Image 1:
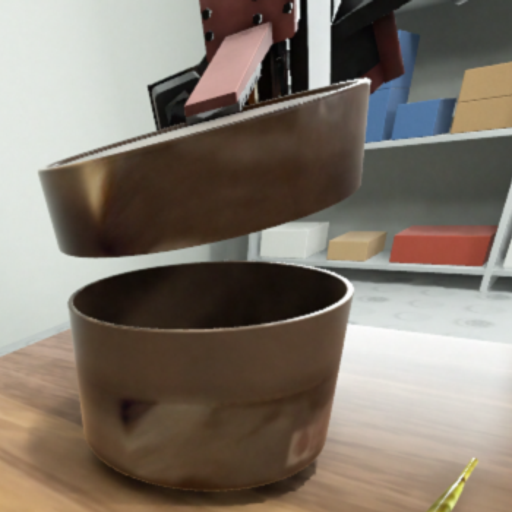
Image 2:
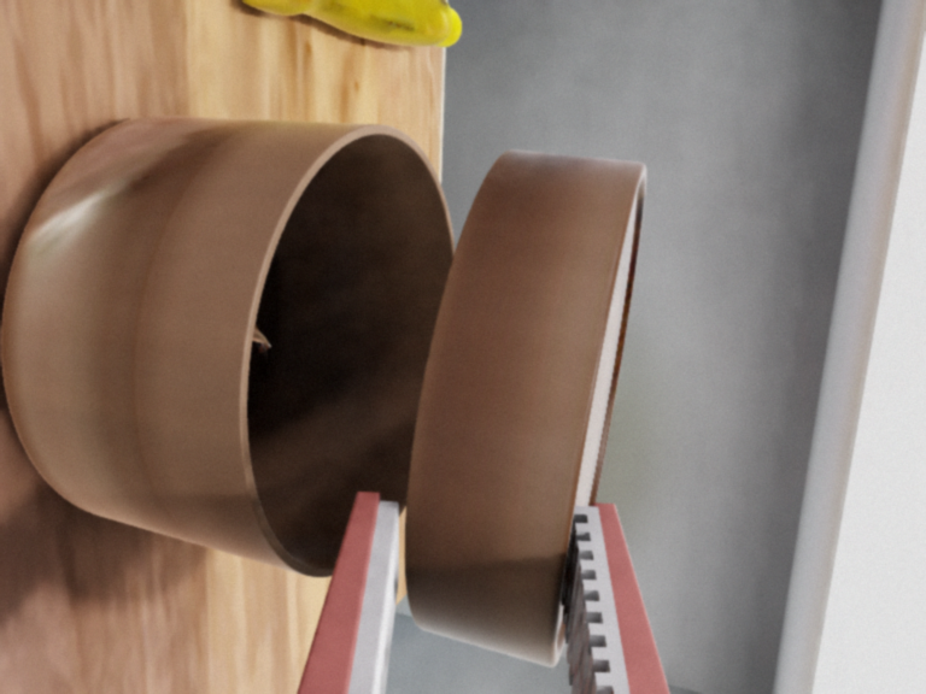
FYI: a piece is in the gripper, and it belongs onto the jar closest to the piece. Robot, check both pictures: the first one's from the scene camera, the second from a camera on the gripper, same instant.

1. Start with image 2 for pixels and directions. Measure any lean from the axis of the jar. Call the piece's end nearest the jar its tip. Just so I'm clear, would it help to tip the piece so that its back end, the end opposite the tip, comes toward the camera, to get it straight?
Yes

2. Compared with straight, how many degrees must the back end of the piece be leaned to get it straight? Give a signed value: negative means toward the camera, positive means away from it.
-8°

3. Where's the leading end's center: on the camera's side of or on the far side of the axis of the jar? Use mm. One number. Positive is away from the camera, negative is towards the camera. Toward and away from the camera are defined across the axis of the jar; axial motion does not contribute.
-0.5

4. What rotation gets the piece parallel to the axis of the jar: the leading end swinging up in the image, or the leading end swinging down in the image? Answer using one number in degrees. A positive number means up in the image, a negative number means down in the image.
-1

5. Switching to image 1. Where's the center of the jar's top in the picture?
(199, 288)

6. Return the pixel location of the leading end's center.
(195, 211)

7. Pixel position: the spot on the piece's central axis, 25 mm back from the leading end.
(187, 129)

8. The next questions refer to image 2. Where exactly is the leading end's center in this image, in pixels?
(480, 389)

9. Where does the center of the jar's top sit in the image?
(374, 353)

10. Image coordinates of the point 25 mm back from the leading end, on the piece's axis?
(601, 411)

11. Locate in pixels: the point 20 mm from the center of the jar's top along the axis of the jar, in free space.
(460, 366)

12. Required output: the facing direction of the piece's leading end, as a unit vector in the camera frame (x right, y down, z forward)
[-0.96, -0.17, 0.21]

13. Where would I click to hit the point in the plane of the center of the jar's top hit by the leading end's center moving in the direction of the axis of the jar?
(370, 371)

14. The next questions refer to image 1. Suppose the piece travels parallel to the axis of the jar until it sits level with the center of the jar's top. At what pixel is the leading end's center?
(193, 286)

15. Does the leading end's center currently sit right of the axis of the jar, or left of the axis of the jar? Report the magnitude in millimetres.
Left, 2.1 mm

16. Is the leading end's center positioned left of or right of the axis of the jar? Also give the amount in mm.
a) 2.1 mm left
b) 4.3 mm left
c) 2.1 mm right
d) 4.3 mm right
a

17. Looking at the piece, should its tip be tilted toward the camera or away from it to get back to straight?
toward

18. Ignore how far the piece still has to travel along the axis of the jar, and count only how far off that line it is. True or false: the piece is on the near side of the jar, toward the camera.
False

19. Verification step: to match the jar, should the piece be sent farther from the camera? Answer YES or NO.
NO
